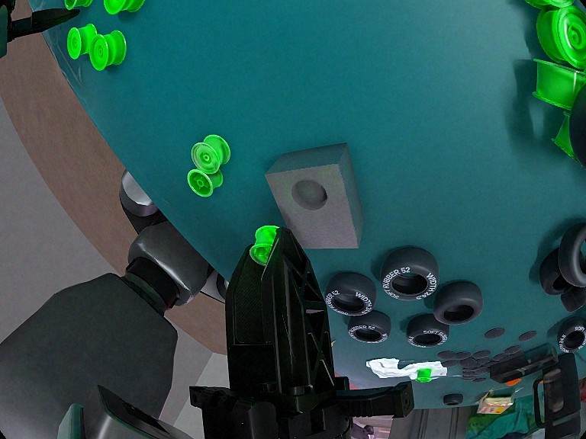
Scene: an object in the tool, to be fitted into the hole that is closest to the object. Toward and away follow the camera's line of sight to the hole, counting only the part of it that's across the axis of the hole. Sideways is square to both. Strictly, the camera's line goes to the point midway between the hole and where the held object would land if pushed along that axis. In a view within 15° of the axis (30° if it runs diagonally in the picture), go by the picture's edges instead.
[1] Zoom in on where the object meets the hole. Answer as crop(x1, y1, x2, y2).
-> crop(230, 150, 360, 280)
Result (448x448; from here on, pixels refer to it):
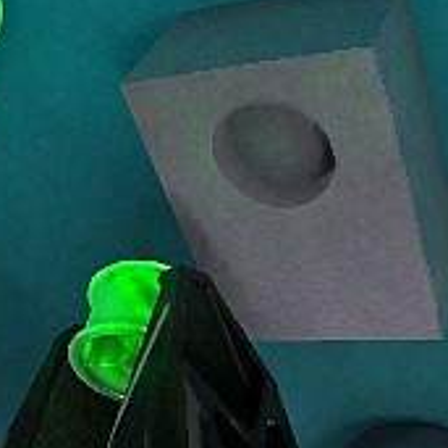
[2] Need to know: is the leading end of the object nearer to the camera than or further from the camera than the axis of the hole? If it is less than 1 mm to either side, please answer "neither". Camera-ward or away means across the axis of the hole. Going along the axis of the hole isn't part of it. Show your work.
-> Leading end at (152,304), hole at (272,155)
Gap along the axis ≈ 30.9 mm
Pushed straight in, it lands at (218,187)
Its miss has a component of 53.9 px further from the camera
Scale that way ≈ 4.43 px/mm
Offset = 53.9 / 4.43 = 12.2 mm
=> Further
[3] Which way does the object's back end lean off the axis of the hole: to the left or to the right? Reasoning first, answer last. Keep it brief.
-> Leading end at (152,304)
10 mm back along its center line: (138,356)
If it were straight, that would be at (126,350)
The difference has a component of 13.7 px to the right
At about 6.85 px/mm, that's 13.7 / 6.85 = 2.0 mm
Its back end leans asin(2.0 / 10) = 12° that way, so its leading end points to the left
=> Right
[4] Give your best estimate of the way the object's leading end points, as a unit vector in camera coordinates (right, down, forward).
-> [0.15, -0.71, 0.68]
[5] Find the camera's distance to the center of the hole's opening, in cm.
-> 14.5 cm
